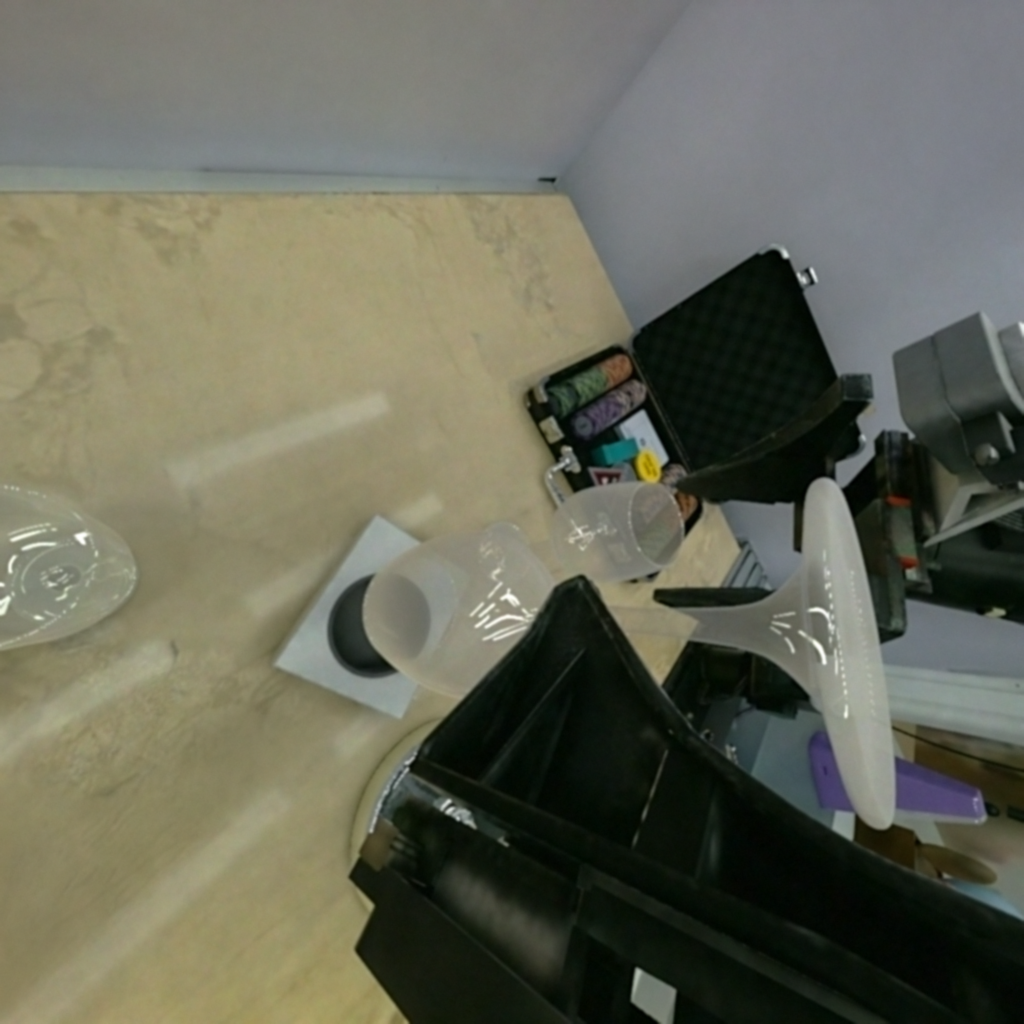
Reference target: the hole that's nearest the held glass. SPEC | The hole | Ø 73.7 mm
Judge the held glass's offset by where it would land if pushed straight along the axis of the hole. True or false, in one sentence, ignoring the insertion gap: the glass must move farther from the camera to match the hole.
True, it must move farther from the camera.
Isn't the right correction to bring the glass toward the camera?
No
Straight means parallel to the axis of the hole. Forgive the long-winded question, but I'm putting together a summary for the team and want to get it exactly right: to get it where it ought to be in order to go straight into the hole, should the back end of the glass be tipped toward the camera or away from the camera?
Toward
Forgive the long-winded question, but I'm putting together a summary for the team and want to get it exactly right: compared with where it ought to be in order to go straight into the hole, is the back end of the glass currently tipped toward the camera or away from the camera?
Away
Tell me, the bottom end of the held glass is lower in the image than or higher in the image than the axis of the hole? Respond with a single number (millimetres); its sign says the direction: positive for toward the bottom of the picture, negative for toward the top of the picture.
-13.2
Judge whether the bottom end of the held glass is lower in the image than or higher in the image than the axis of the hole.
Higher
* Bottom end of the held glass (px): (414, 606)
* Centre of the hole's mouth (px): (382, 623)
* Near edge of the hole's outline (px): (333, 619)
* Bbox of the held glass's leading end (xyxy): [362, 553, 457, 662]
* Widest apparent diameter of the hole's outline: 101 px
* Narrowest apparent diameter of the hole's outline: 90 px
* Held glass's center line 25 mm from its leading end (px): (437, 607)
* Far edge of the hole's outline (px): (426, 627)
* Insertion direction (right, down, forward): [-0.56, 0.19, 0.81]
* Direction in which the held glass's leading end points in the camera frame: [-0.69, 0.15, 0.71]
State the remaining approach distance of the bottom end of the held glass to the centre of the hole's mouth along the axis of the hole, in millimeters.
Can't tell exactly at this size: roughly 70 to 104 mm. A closer look would settle it.
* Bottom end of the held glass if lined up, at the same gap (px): (428, 630)
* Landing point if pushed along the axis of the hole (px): (371, 605)
